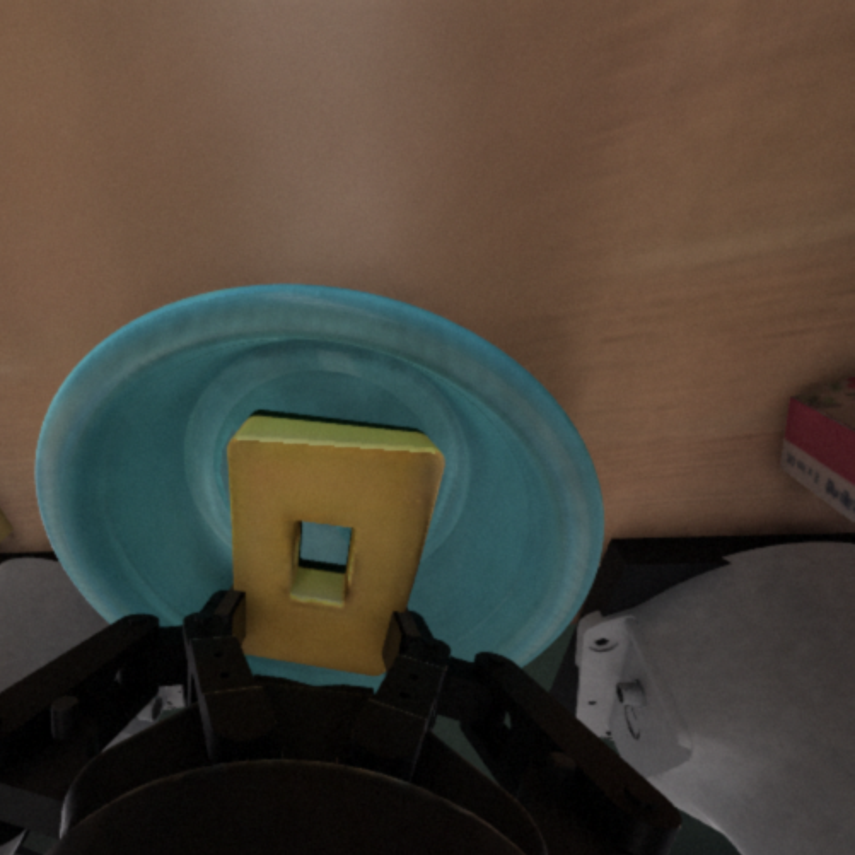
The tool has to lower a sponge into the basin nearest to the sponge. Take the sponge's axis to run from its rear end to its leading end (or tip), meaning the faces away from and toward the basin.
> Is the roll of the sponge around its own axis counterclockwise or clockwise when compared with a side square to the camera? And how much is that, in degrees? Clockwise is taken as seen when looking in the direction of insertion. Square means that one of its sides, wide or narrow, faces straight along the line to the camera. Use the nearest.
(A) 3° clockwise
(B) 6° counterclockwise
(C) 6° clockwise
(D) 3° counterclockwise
D

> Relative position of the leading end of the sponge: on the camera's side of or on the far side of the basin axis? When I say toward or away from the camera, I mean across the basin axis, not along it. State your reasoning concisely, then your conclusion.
Leading end at [326, 535], basin at [302, 572]
Gap along the axis ≈ 8.5 mm
Pushed straight in, it lands at [329, 522]
Its miss has a component of 54.2 px towards the camera
Scale that way ≈ 1.6 px/mm
Offset = 54.2 / 1.6 = 33.9 mm
So: Camera's side

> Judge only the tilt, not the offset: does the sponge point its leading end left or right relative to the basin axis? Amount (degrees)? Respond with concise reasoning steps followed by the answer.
Leading end at [326, 535]
20 mm back along its center line: [322, 562]
If it were straight, that would be at [320, 568]
The difference has a component of 0.2 px right
At about 2.63 px/mm, that's 0.2 / 2.63 = 0.1 mm
Its rear end leans asin(0.1 / 20) = 0° that way
So: 0°

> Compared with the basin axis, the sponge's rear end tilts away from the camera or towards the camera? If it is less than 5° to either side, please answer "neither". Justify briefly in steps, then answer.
If it were straight, the sponge would be seen about 40° from end-on
It's seen about 32° from end-on
Its rear end leans 40 - 32 = 8° towards the camera, so its leading end points away from the camera
So: Towards
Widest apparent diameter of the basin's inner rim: 468 px
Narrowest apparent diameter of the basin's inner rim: 343 px
